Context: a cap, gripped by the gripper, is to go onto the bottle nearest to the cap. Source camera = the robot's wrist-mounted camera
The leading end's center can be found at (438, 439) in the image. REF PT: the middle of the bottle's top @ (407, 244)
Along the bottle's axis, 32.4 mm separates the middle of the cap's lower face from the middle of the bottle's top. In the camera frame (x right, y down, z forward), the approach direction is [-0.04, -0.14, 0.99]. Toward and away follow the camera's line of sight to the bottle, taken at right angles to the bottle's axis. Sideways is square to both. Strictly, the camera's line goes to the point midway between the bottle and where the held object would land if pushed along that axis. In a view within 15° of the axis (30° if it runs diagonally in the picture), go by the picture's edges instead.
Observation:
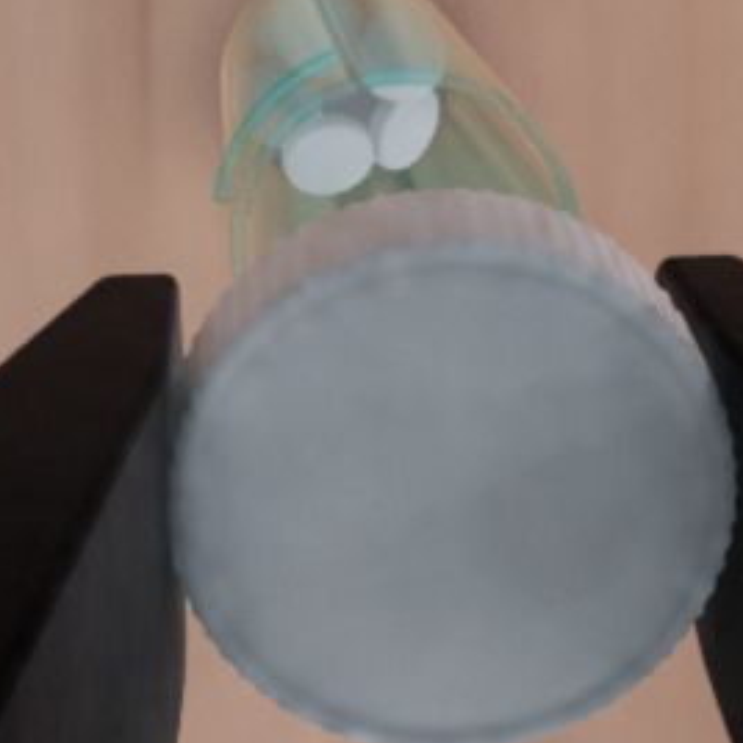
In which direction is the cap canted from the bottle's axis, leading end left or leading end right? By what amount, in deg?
3° right
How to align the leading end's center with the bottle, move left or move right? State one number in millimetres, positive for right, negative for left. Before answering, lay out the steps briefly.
Leading end at (438, 439), bottle at (407, 244)
Gap along the axis ≈ 32.4 mm
Pushed straight on, it lands at (377, 259)
Its miss has a component of 32.9 px left
Scale that way ≈ 15.56 px/mm
Offset = 32.9 / 15.56 = 2.1 mm
Answer: 2.1
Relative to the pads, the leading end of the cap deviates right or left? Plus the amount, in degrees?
0°
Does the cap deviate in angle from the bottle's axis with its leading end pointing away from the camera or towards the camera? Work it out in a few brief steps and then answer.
Leading end at (438, 439)
10 mm back along its center line: (461, 548)
If it were straight, that would be at (466, 522)
The difference has a component of 23.8 px away from the camera
At about 21.79 px/mm, that's 23.8 / 21.79 = 1.1 mm
Its tail end leans asin(1.1 / 10) = 6° that way, so its leading end points towards the camera
Answer: towards
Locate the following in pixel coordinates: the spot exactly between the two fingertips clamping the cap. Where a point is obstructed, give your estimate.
(416, 368)
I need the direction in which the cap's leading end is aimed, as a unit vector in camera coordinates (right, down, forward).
[-0.02, -0.26, 0.97]
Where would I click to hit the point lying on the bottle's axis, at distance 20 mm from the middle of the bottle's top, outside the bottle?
(446, 341)
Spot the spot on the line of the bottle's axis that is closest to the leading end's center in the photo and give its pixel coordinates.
(478, 420)
